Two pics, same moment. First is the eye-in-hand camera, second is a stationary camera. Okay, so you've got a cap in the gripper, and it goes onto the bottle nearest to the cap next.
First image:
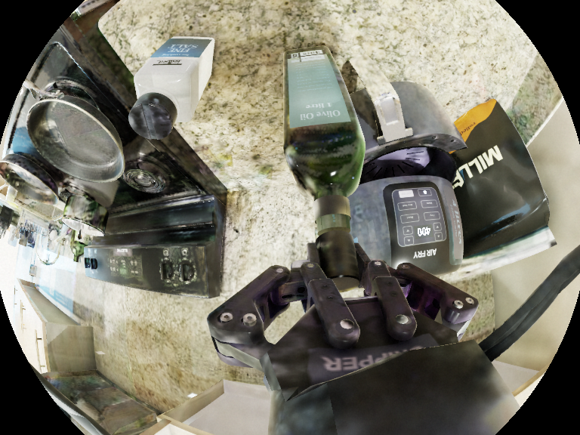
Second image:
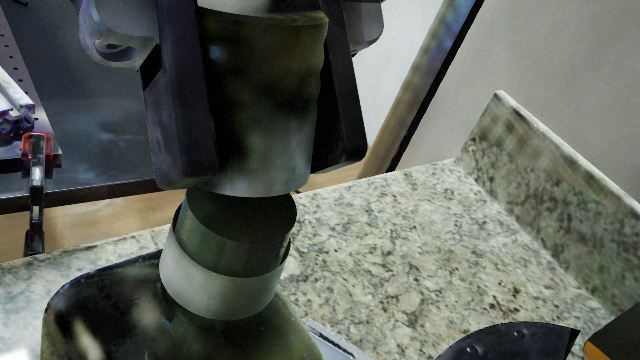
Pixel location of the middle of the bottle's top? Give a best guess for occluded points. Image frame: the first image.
(334, 232)
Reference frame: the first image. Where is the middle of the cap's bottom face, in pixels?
(334, 242)
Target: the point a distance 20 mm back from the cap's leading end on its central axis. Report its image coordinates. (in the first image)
(336, 264)
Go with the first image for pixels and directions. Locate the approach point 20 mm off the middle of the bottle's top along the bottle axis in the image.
(336, 256)
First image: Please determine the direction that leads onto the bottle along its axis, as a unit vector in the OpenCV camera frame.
[-0.02, -0.93, 0.37]
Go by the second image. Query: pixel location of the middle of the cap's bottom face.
(244, 169)
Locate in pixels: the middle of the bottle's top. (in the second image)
(243, 201)
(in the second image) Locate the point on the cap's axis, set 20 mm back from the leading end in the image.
(251, 86)
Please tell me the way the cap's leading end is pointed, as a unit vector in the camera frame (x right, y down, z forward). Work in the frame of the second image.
[-0.12, 0.91, 0.39]
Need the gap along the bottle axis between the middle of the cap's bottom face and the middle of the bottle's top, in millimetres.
8.8
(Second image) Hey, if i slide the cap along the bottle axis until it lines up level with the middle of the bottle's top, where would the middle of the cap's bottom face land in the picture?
(236, 195)
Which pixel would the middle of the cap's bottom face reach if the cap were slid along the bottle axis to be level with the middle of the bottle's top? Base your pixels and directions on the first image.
(333, 231)
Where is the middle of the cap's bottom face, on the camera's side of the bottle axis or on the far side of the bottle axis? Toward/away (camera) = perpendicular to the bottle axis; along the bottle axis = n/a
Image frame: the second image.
far side
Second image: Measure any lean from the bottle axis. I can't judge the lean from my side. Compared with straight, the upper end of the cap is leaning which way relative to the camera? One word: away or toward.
away
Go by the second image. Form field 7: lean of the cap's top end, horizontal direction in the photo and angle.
Left, 13°
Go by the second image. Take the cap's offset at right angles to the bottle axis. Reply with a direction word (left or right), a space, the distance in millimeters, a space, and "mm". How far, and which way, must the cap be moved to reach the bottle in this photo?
right 2.0 mm
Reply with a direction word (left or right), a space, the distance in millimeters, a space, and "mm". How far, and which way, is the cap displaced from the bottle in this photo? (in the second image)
left 2.0 mm
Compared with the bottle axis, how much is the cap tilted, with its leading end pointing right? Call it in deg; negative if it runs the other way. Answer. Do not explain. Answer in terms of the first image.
-2
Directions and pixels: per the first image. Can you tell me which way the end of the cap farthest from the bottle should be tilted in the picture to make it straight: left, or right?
Left
